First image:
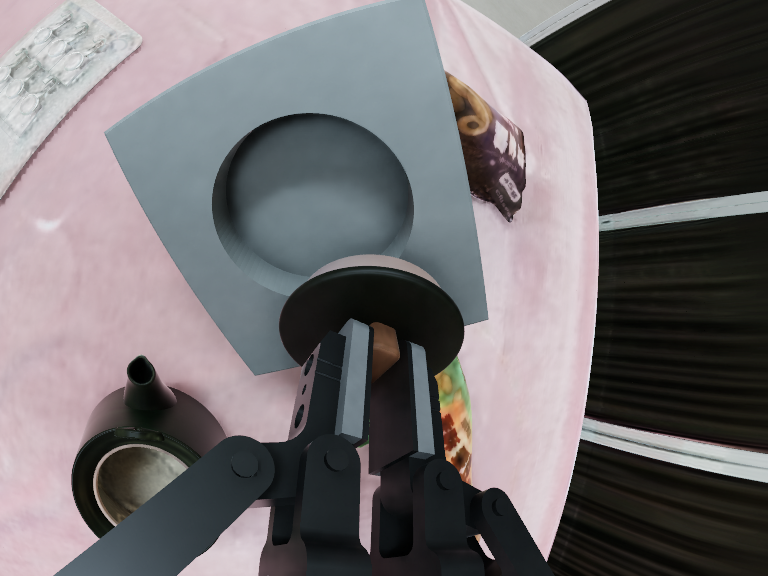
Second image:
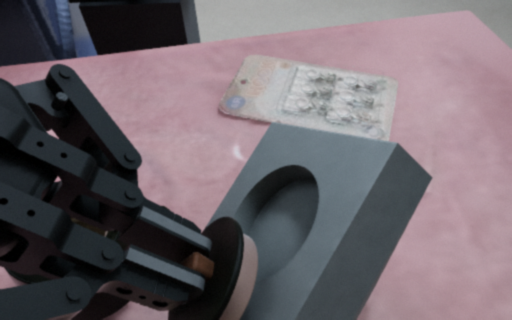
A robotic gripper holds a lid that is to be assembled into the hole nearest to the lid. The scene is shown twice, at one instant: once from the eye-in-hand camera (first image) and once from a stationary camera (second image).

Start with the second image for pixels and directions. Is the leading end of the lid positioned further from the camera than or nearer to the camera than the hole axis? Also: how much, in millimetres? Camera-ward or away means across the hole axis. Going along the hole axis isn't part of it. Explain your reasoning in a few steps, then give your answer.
The second image: leading end at [226, 286], hole at [268, 219]
The first image: leading end at [372, 312], hole at [309, 217]
Let g be the gap along the axis, d the offset away from the second image's camera, and s the offset downward in the second image
s ≈ 38.2 mm
In the second image it looks 0.3 mm out along the axis: 0.82 g + 0.57 d - 0.06 s = 0.3
In the first image it looks 29.2 mm across the axis (right is positive): -0.76 d + 0.65 s = 29.2
Solving: g = 7.2 mm, d = -5.7 mm
=> Nearer, 5.7 mm
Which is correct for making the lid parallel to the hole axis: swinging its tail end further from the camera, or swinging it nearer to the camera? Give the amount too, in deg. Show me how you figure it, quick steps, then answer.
If it were straight, the lid would be seen about 56° from end-on
It's seen about 63° from end-on
Its tail end leans 63 - 56 = 7° further from the camera, so its leading end points nearer to the camera
=> Nearer, 7 degrees
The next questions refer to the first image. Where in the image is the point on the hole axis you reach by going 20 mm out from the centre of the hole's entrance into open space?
[301, 248]
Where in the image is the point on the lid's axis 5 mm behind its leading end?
[371, 322]
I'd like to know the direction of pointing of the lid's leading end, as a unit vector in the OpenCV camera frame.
[0.02, -0.68, 0.74]
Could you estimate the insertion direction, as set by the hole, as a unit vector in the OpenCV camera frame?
[-0.07, -0.59, 0.81]
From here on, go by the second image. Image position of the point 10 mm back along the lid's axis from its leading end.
[208, 279]
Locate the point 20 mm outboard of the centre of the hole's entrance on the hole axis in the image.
[240, 201]
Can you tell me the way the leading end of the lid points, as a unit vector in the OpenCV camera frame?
[0.80, 0.46, 0.39]
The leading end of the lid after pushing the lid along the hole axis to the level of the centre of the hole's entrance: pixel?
[236, 291]
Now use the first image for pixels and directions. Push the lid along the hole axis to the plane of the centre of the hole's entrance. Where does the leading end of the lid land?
[371, 299]
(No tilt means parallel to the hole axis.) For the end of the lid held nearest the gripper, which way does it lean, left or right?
left
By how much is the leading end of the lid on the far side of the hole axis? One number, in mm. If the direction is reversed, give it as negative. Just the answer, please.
31.4
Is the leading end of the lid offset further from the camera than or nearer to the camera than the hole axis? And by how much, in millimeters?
Further, 31.4 mm
